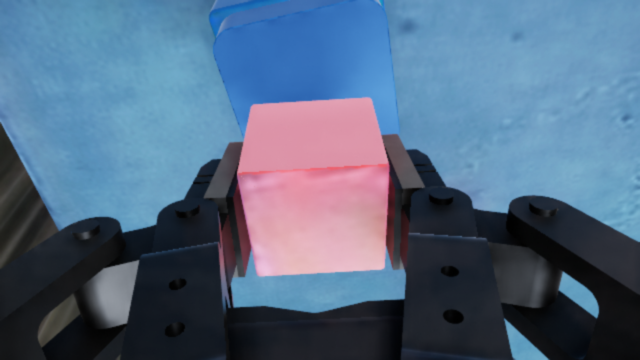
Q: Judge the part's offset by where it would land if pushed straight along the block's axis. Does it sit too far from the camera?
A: Yes.
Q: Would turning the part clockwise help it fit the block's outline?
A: No.
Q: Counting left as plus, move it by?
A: -1.0 mm
